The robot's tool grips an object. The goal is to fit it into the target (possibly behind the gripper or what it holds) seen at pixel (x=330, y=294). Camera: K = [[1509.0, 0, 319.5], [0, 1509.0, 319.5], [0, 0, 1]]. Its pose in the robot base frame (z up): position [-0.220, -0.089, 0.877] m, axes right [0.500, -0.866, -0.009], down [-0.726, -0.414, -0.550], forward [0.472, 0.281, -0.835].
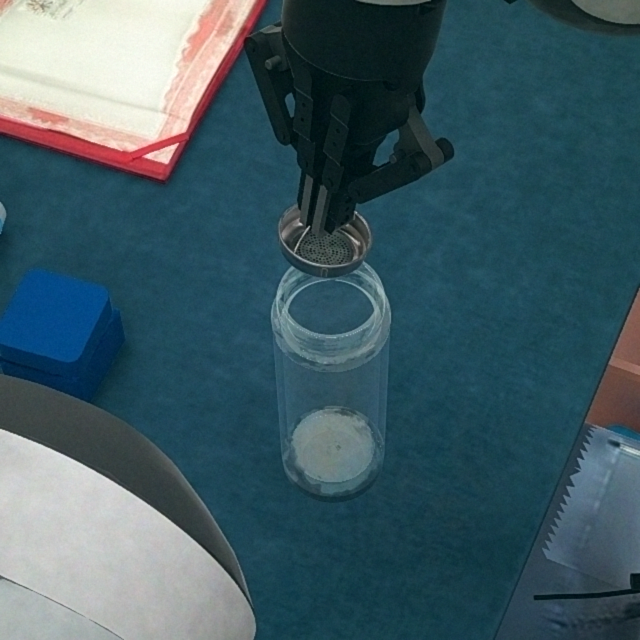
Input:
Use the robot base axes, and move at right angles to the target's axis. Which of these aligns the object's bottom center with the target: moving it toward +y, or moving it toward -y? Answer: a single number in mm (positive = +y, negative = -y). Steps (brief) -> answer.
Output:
Move to the right ≈ 4.7 mm, along [0.50, -0.86, 0.00]
Move away from the viewer ≈ -17.9 mm, along [0.86, 0.50, 0.00]
y: 4.7 × -0.86 + -17.9 × 0.5 = -13.0 mm
Final answer: -13.0

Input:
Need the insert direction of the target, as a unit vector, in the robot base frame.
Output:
[0.00, 0.00, -1.00]

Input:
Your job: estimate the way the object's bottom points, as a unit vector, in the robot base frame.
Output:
[-0.20, 0.05, -0.98]

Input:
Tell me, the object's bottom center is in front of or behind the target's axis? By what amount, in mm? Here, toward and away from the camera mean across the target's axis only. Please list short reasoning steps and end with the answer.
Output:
Bottom at [321, 251], target at [330, 294]
Gap along the axis ≈ 15.7 mm
Pushed straight in, it lands at [321, 268]
Its miss has a component of 26.5 px away from the viewer
Scale that way ≈ 1.48 px/mm
Offset = 26.5 / 1.48 = 17.9 mm
Final answer: 17.9 mm behind

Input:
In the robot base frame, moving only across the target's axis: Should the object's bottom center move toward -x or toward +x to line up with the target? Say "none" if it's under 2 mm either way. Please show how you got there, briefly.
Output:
Move to the right ≈ 4.7 mm, along [0.50, -0.86, 0.00]
Move away from the viewer ≈ -17.9 mm, along [0.86, 0.50, 0.00]
x: 4.7 × 0.5 + -17.9 × 0.86 = -13.0 mm
Final answer: -x

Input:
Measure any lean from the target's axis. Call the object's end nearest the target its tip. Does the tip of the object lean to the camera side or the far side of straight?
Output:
It leans to the camera side, by 8°.

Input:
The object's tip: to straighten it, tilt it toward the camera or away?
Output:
Away, by 8°.

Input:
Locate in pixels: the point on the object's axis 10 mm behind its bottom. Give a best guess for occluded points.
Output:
[324, 238]

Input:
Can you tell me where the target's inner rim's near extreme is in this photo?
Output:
[331, 334]

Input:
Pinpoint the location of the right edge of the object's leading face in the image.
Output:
[360, 255]

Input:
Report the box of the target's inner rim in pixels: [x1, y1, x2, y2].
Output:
[283, 256, 378, 334]

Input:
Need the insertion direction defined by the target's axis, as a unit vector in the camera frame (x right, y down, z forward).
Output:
[0.01, 0.55, 0.84]

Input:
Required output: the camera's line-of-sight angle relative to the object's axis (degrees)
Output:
45

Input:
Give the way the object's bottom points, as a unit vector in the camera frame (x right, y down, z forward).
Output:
[-0.13, 0.66, 0.74]
